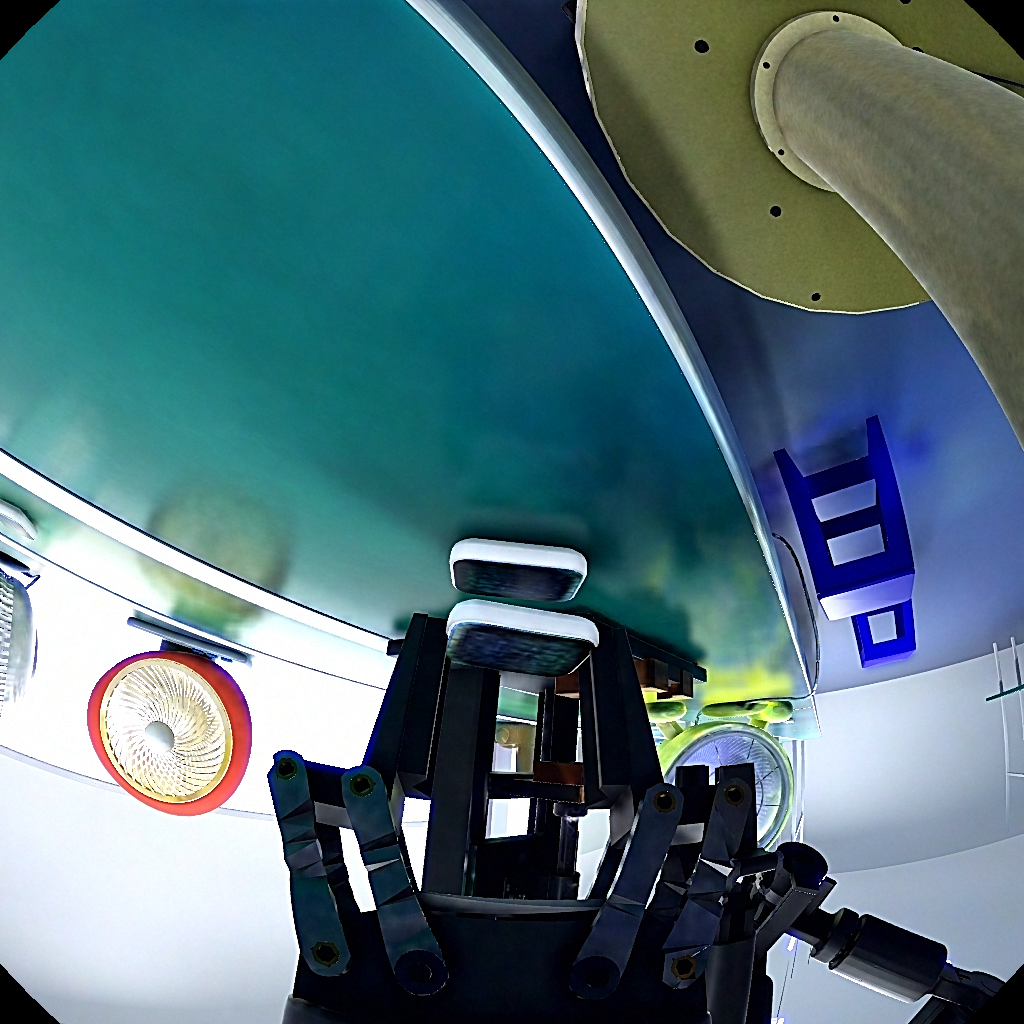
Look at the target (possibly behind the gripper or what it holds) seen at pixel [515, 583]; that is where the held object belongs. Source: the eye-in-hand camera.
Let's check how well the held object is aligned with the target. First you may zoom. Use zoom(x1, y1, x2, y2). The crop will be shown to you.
zoom(330, 450, 620, 740)
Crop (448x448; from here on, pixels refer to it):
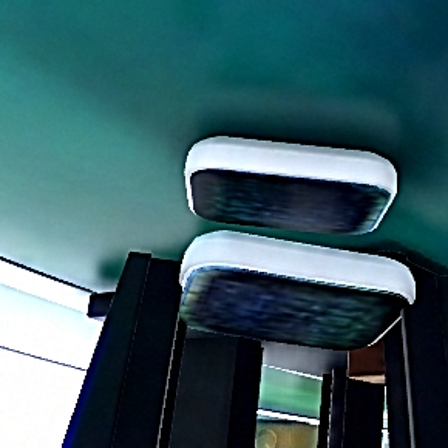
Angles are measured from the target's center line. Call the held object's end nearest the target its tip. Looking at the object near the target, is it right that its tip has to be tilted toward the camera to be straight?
Yes
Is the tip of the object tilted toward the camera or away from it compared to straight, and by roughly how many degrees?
Away from the camera, 11°
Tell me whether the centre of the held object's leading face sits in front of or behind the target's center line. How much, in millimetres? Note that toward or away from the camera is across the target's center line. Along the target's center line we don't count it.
In front, 7.1 mm
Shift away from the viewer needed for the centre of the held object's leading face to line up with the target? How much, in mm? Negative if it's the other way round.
+7.1
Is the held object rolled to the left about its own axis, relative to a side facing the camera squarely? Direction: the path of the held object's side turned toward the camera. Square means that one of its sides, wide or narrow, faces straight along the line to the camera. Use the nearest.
No
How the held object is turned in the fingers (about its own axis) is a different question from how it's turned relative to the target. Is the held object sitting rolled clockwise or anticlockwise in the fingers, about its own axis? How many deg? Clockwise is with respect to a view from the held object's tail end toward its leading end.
Clockwise, 10°
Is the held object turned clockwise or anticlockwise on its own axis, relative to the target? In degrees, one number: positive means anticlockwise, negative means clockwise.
-9
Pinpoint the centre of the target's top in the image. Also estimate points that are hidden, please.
x=286, y=206
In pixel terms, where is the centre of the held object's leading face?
x=290, y=270
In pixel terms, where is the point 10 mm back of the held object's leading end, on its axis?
x=288, y=312
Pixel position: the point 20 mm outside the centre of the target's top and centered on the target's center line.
x=279, y=289
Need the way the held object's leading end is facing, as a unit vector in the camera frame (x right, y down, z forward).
[0.06, -0.76, 0.64]
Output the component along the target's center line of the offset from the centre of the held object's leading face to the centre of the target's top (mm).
17.3 mm
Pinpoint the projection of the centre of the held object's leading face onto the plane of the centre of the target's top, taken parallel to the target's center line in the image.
x=296, y=196
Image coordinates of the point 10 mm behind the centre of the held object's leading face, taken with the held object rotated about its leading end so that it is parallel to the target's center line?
x=287, y=314
